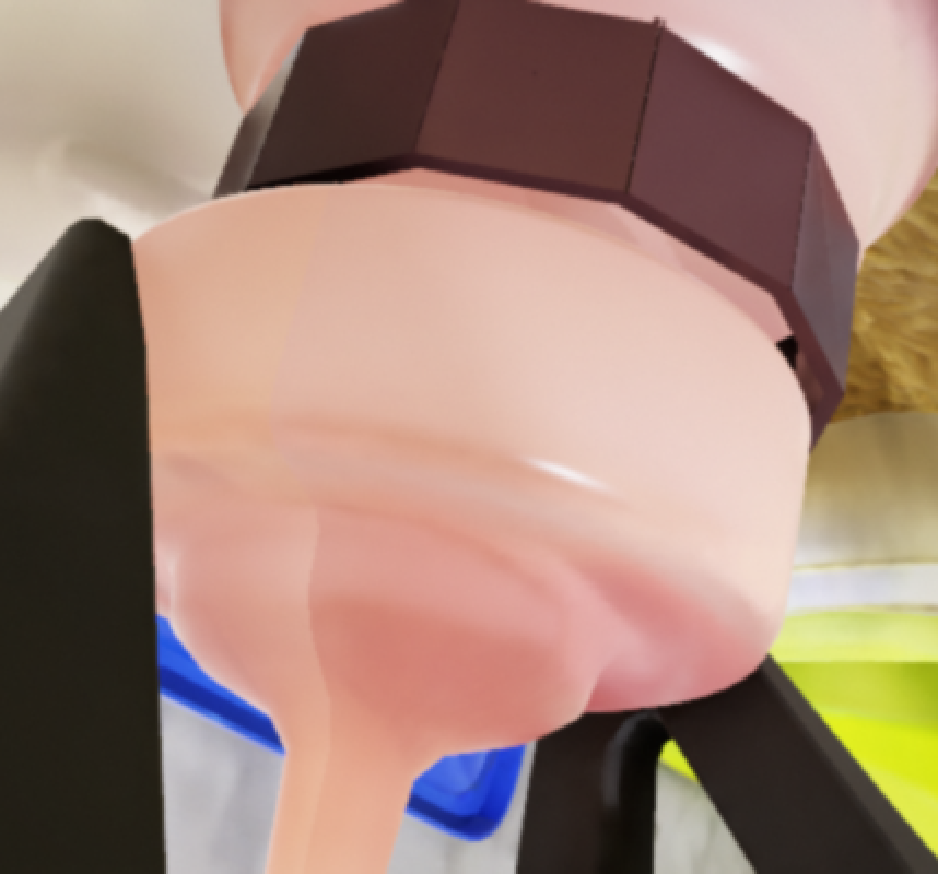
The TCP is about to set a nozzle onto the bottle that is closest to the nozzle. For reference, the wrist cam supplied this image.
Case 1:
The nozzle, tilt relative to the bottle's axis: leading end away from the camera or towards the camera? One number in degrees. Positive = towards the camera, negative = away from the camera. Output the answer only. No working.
0
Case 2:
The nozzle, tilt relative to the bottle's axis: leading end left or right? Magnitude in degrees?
Left, 1 degree
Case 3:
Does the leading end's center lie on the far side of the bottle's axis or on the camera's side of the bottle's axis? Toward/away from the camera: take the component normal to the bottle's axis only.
Far side
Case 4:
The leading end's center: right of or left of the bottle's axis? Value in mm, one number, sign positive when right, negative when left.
-4.1
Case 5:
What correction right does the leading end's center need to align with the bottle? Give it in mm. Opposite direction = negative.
4.1
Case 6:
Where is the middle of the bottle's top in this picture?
(501, 375)
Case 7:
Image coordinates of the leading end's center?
(441, 399)
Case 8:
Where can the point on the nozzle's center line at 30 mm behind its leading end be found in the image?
(352, 778)
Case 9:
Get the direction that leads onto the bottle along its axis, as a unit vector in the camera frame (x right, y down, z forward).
[0.22, -0.87, 0.44]
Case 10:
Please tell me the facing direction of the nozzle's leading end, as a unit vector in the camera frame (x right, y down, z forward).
[0.20, -0.88, 0.44]
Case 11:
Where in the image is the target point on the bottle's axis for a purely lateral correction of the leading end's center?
(496, 394)
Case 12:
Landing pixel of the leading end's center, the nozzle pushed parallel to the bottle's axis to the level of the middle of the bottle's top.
(446, 381)
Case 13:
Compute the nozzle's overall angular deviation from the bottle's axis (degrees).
1 degree
